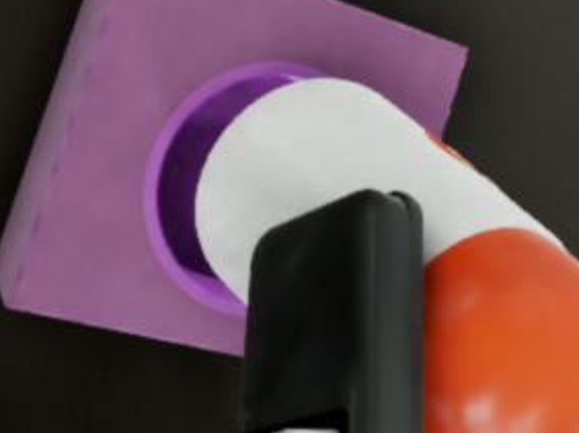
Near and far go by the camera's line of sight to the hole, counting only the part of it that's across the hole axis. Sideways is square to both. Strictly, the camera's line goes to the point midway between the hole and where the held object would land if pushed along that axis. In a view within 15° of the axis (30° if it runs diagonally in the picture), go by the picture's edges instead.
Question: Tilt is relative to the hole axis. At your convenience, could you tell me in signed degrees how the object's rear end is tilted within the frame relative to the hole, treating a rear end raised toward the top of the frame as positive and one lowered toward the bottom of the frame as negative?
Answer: -9°
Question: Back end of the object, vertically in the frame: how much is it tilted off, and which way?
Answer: 9°, down
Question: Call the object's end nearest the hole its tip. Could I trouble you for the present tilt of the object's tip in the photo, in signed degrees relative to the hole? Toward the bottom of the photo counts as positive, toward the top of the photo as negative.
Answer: -9°
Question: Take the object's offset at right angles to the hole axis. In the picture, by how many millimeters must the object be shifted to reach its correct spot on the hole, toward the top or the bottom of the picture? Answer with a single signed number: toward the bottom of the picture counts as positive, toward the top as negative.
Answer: +2.5 mm
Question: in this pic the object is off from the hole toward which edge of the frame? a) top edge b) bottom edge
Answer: a
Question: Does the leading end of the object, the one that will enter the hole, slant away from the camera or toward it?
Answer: toward
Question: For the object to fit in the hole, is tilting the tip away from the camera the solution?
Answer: Yes
